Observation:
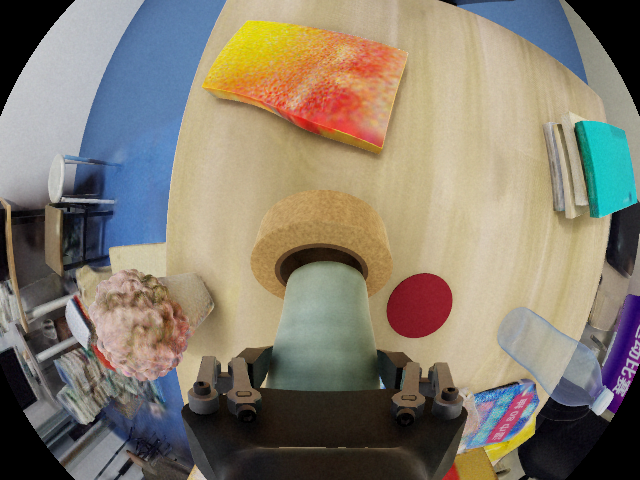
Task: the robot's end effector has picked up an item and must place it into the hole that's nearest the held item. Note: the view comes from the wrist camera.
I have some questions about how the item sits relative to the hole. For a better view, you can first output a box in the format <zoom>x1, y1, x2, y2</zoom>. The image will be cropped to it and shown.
<zoom>200, 170, 450, 420</zoom>
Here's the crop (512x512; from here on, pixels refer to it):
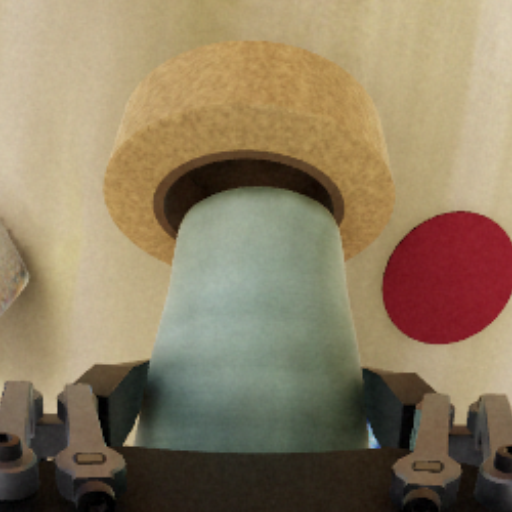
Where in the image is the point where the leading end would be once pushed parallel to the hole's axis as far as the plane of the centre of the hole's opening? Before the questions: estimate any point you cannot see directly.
(259, 224)
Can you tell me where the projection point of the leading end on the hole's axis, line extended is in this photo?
(247, 220)
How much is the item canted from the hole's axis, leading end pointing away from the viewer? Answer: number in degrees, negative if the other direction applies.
-1
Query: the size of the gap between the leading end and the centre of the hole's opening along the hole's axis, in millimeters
2.5 mm
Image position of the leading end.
(259, 229)
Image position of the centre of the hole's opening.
(248, 215)
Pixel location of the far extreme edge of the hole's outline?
(247, 258)
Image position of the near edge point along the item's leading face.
(261, 183)
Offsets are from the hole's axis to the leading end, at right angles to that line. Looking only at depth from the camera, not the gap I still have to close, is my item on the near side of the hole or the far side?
It's on the far side.
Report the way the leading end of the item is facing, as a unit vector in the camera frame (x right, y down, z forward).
[0.04, -0.73, 0.69]
